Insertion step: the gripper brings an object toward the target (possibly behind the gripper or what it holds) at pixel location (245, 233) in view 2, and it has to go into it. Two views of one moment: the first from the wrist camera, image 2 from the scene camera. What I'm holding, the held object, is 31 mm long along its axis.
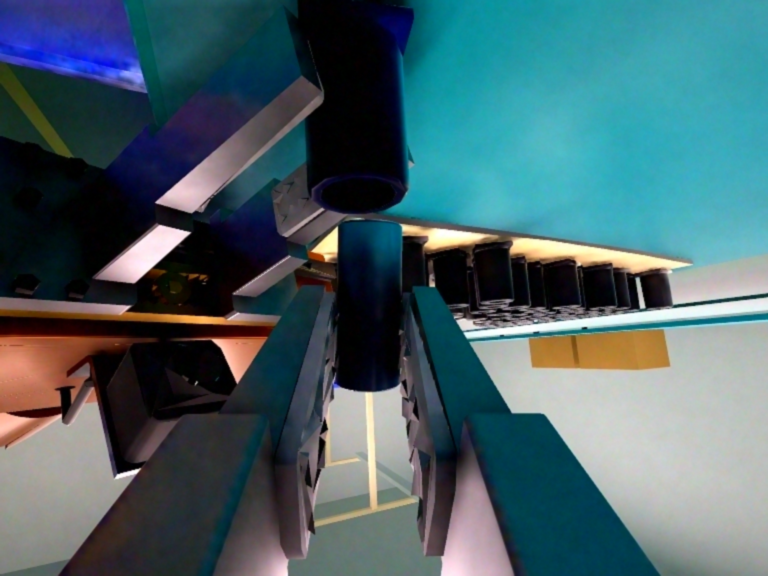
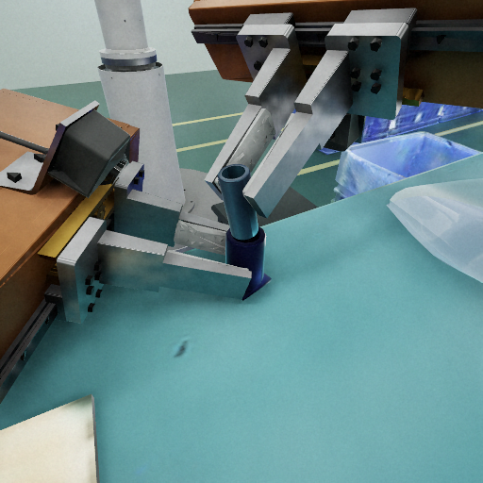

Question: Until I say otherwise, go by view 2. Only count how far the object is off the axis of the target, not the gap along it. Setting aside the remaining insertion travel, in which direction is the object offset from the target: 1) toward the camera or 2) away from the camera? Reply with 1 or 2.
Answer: 1
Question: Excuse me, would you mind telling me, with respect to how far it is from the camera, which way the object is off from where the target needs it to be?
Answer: Too near the camera
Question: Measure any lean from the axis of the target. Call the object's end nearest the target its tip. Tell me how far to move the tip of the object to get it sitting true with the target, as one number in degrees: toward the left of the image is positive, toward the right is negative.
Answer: 9°
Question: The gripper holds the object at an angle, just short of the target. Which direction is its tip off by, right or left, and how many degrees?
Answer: Right, 9 degrees
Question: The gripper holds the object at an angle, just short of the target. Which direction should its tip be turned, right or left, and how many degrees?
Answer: Left, 9 degrees
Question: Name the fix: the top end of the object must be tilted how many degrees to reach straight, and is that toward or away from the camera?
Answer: 6 degrees away from the camera
